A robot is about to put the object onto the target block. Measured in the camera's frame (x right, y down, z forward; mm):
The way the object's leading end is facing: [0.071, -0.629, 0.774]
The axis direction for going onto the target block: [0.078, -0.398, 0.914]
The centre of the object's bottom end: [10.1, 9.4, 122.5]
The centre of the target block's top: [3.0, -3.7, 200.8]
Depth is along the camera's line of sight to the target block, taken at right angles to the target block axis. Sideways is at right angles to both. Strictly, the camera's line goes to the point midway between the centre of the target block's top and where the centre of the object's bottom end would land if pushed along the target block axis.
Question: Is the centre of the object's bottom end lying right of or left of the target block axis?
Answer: Right
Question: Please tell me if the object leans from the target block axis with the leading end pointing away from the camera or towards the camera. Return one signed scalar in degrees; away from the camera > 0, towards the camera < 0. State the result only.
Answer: -15
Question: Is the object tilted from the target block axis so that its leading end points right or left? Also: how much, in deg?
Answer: Left, 1 degree
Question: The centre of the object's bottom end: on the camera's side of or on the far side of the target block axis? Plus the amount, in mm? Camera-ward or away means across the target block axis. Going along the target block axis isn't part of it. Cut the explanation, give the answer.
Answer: Camera's side, 20.1 mm
